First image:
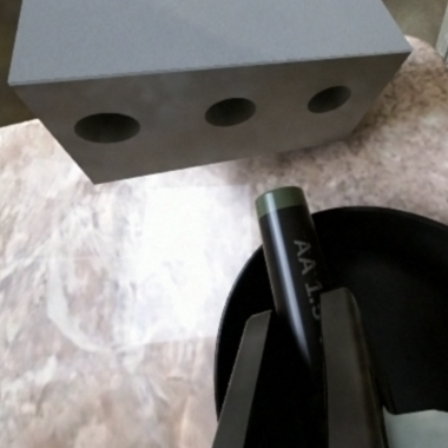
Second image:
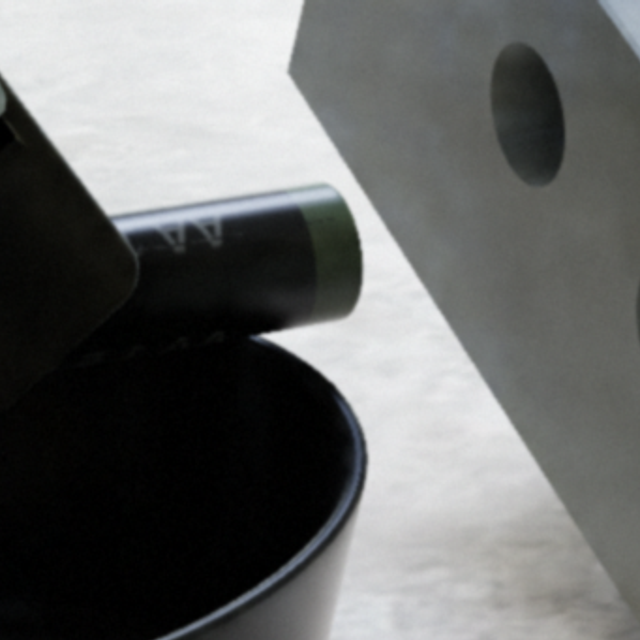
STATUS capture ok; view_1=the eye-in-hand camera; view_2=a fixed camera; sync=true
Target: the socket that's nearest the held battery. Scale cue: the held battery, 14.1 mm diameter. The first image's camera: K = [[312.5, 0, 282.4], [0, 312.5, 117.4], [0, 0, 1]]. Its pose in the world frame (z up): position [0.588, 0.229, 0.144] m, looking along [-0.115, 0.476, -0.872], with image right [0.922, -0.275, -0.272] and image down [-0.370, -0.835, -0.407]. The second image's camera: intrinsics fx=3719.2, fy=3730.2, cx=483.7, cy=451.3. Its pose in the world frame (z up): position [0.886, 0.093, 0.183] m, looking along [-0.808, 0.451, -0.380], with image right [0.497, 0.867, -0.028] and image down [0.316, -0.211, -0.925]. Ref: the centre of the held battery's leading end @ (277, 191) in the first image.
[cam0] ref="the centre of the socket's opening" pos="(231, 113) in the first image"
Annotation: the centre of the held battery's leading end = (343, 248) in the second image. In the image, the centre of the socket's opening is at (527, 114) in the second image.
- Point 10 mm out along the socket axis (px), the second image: (443, 131)
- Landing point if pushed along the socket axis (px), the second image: (554, 203)
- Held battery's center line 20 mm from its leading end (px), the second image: (162, 278)

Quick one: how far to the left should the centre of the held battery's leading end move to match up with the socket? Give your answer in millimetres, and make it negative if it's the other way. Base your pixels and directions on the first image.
+7.2

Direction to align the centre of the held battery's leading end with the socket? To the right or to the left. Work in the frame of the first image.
Left
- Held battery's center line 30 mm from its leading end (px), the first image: (308, 314)

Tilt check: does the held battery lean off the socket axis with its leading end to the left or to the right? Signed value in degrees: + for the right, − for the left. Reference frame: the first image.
+1

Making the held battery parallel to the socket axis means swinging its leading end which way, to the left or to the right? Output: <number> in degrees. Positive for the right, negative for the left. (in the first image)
-1
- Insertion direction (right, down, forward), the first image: [-0.28, -0.84, 0.48]

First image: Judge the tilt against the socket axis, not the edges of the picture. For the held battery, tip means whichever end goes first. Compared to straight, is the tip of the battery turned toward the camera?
No

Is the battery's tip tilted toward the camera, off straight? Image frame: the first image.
No.
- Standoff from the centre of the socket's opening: 24.8 mm
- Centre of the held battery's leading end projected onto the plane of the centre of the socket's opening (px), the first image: (256, 117)

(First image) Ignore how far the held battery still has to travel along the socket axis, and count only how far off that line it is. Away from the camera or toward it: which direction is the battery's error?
Away from the camera.

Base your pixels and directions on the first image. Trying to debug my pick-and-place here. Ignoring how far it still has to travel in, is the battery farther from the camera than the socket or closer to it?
Farther

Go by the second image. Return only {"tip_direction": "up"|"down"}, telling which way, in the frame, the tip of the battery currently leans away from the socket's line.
{"tip_direction": "down"}
